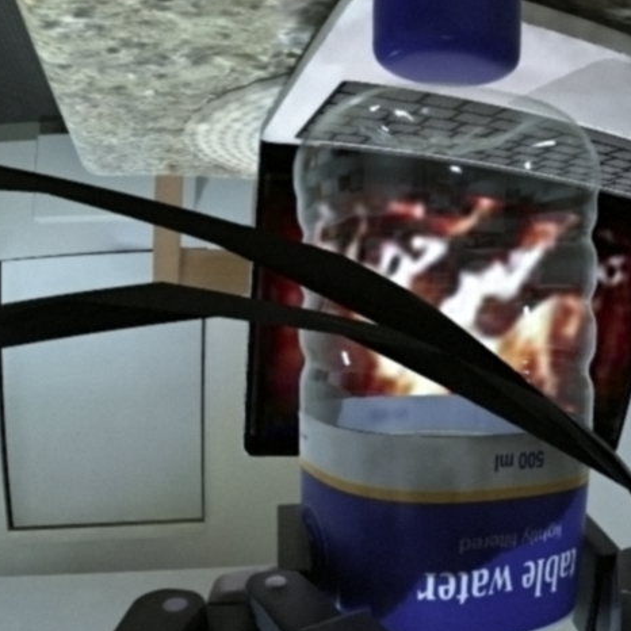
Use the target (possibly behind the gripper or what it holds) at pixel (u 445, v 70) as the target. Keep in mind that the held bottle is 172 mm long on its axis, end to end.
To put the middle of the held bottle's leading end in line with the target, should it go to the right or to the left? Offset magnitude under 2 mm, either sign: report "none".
none

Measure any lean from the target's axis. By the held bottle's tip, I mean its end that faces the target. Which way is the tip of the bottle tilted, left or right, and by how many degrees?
Left, 3 degrees

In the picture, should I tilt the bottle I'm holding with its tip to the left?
No

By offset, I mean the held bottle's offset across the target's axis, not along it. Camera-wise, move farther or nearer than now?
Nearer

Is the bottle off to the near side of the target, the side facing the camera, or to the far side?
far

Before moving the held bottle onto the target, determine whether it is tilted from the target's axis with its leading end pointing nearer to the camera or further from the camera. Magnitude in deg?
Further, 1°
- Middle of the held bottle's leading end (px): [441, 116]
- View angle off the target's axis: 70°
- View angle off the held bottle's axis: 73°
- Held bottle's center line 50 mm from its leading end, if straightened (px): [430, 338]
